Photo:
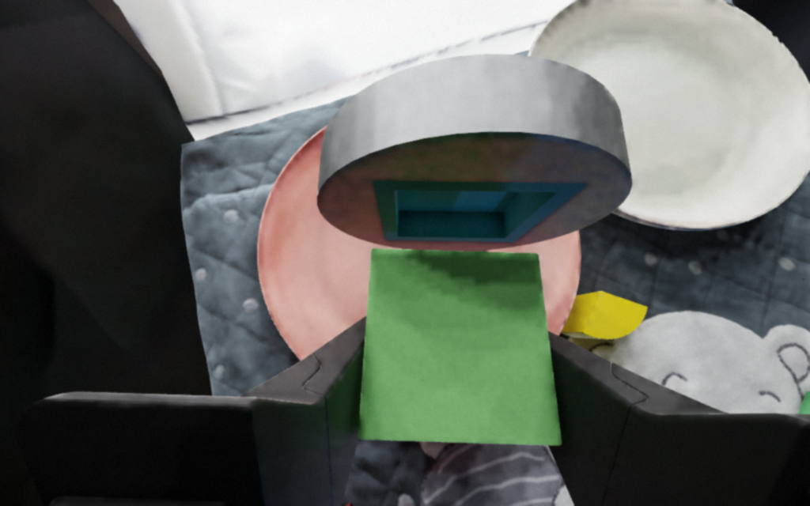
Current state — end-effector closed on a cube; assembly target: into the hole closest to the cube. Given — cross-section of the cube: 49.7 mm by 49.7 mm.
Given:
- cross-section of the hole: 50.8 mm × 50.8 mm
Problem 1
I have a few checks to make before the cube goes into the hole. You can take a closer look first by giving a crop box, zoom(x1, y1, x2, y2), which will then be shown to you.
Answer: zoom(270, 126, 650, 506)
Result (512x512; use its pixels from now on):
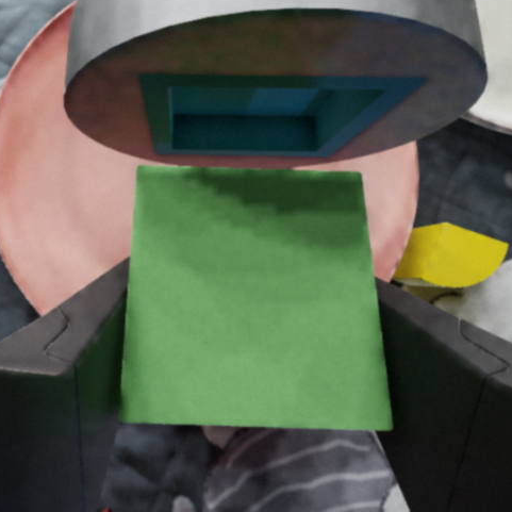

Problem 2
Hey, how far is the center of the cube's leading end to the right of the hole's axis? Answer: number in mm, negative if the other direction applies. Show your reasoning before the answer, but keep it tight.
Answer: Leading end at (234, 198), hole at (257, 125)
Gap along the axis ≈ 21.8 mm
Pushed straight in, it lands at (233, 123)
Its miss has a component of 23.7 px to the left
Scale that way ≈ 3.49 px/mm
Offset = 23.7 / 3.49 = 6.8 mm
Answer: -6.8

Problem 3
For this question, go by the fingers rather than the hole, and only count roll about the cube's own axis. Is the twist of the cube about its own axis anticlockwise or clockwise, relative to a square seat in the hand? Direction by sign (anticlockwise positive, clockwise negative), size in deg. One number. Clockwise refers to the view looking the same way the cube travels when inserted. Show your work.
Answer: Across its leading end, its midline runs from (144, 195) to (324, 201)
Square in the fingers, that would run from (144, 195) to (325, 200)
So it's rolled about 1° clockwise
Answer: -1

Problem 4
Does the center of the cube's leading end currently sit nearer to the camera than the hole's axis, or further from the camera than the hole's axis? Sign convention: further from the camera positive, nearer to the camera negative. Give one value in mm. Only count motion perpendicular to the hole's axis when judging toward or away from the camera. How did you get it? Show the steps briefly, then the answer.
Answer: Leading end at (234, 198), hole at (257, 125)
Gap along the axis ≈ 21.8 mm
Pushed straight in, it lands at (233, 123)
Its miss has a component of 2.7 px nearer to the camera
Scale that way ≈ 1.18 px/mm
Offset = 2.7 / 1.18 = 2.3 mm
Answer: -2.3

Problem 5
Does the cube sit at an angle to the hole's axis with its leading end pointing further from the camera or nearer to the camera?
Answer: further

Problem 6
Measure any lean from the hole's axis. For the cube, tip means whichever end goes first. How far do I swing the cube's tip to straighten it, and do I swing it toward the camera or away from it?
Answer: 6°, toward the camera

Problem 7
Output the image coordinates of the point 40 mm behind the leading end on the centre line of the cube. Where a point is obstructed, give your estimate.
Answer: (237, 356)

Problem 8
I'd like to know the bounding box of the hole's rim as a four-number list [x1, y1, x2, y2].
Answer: [167, 86, 386, 151]

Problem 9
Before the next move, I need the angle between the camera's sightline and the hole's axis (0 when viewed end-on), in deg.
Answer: 70°

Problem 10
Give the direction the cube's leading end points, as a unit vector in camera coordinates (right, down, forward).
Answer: [0.03, -0.94, 0.34]

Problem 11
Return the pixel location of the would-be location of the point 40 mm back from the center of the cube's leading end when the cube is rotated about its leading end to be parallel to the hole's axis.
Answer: (237, 354)
